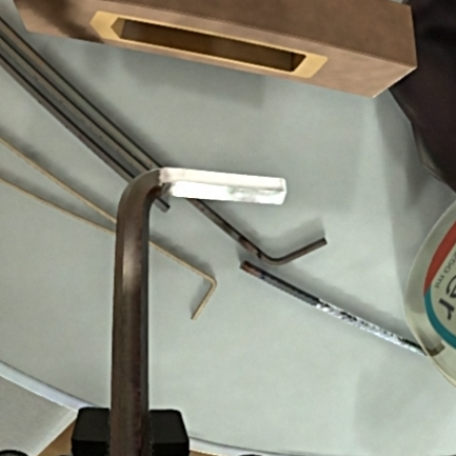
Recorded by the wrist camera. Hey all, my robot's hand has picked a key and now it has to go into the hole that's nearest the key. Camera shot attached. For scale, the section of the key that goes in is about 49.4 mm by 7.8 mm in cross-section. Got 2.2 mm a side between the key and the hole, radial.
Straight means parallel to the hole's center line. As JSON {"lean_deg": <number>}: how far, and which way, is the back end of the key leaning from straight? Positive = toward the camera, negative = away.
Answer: {"lean_deg": 19}
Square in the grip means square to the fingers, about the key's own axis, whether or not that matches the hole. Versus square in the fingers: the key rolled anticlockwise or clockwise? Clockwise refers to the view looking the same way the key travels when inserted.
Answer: clockwise
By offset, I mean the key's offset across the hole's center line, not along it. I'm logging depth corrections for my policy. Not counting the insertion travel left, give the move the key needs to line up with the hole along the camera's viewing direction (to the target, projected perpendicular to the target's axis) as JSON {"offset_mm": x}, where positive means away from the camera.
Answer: {"offset_mm": -23.2}
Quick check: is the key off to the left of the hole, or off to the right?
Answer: It's off to the right.
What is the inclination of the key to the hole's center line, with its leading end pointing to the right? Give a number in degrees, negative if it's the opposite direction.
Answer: -10
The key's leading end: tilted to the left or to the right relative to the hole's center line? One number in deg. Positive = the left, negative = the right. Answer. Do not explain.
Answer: 10
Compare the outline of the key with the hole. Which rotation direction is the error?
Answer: Clockwise
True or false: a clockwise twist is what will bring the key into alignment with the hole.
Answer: False
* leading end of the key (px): (203,170)
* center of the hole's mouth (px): (207,45)
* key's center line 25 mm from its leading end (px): (208,249)
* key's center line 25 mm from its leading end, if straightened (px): (190,252)
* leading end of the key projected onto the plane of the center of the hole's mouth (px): (217,80)
